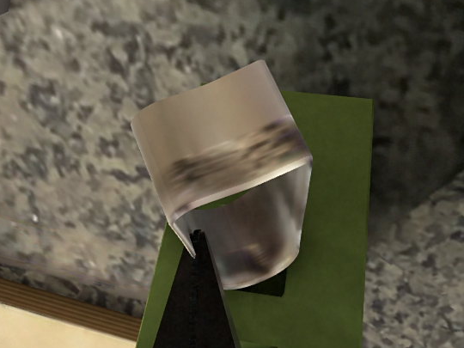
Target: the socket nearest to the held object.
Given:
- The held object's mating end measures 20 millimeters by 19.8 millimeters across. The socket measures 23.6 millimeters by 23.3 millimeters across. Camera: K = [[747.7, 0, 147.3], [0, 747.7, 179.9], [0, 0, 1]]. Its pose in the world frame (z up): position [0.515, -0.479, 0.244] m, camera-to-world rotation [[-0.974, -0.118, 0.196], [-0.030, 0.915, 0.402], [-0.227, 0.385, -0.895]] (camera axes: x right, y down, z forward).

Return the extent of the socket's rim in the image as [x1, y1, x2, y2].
[180, 201, 294, 297]

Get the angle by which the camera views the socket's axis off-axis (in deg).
33

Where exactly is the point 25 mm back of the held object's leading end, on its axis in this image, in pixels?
(232, 204)

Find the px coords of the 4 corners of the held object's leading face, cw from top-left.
(207, 213), (245, 198), (279, 274), (239, 290)

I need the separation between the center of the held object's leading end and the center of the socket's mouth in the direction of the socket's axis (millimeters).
7

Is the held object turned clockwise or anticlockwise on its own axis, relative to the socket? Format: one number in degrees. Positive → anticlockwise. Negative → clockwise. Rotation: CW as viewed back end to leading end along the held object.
30

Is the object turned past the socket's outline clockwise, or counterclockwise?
counterclockwise

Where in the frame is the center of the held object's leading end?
(242, 243)

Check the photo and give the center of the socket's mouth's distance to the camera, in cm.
17.8 cm

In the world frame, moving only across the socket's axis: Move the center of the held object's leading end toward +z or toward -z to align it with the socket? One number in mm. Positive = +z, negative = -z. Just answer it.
-3

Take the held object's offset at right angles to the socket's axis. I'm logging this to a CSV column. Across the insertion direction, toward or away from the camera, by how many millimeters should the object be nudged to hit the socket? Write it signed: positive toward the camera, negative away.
-4

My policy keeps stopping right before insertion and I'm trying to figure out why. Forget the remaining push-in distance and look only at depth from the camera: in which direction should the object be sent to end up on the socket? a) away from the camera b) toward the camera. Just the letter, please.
a

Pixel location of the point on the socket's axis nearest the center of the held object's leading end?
(239, 229)

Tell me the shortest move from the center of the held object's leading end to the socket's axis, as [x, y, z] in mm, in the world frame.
[1.3, -1.7, -3.1]

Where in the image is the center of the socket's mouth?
(238, 246)

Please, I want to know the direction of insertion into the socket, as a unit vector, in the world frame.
[0.00, 0.87, -0.49]

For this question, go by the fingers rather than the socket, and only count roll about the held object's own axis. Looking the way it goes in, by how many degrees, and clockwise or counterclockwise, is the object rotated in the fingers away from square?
It's rotated 17° counterclockwise away from square.

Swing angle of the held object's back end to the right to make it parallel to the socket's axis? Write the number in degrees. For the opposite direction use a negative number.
5

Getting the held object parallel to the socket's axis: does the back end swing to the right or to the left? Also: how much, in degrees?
5° right

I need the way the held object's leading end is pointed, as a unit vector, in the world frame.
[-0.06, 0.70, -0.71]

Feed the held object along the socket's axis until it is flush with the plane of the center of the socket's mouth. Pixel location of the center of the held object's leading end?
(242, 260)

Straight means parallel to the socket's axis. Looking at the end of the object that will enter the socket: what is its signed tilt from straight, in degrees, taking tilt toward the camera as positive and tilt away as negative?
-16°
